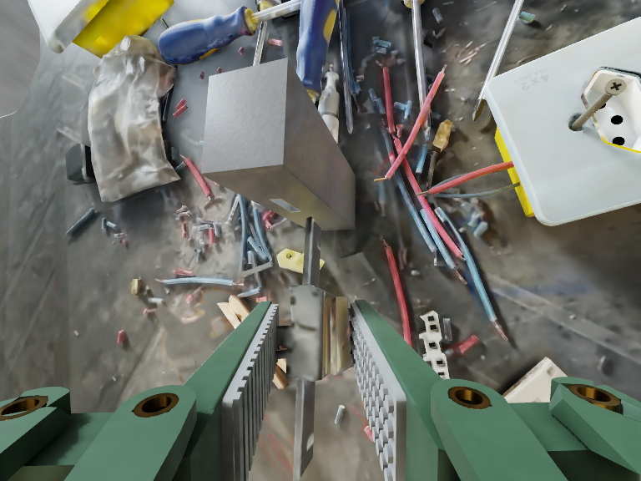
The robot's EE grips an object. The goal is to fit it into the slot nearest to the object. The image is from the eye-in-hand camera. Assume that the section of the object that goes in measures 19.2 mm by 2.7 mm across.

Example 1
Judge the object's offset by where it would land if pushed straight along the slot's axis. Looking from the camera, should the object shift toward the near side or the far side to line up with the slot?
Far side
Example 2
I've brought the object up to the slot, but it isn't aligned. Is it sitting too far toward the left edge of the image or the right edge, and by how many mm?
The right edge, 13.4 mm
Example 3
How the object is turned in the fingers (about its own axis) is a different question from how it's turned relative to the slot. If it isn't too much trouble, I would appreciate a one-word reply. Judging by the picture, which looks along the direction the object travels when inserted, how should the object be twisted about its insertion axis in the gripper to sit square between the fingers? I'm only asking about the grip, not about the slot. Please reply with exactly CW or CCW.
CW
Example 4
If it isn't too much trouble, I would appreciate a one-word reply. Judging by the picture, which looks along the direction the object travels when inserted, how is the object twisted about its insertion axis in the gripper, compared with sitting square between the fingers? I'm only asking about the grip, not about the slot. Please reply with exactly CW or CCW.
CCW
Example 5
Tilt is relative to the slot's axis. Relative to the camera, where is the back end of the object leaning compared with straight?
Toward the camera
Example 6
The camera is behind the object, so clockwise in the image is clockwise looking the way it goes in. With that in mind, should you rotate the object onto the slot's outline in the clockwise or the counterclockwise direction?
Rotate it in the counterclockwise direction.
